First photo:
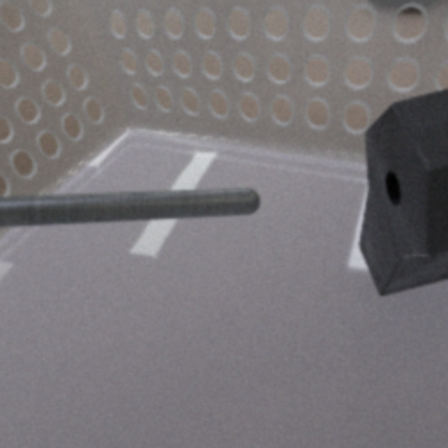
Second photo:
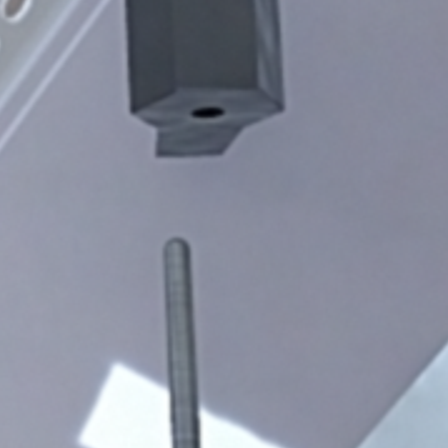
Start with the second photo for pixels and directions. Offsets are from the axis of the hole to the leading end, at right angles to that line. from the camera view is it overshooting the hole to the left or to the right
to the left
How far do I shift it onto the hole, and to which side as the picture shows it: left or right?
7 mm to the right
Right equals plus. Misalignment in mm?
-7 mm
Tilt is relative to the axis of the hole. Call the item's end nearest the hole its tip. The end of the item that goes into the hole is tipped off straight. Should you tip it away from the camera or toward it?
toward
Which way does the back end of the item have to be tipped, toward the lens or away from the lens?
Away from the lens
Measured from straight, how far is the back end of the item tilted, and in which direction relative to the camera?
17°, toward the camera
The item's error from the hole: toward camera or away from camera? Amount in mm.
Away from camera, 2 mm.
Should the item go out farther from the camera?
No
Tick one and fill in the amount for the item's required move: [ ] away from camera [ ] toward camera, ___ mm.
Toward camera, 2 mm
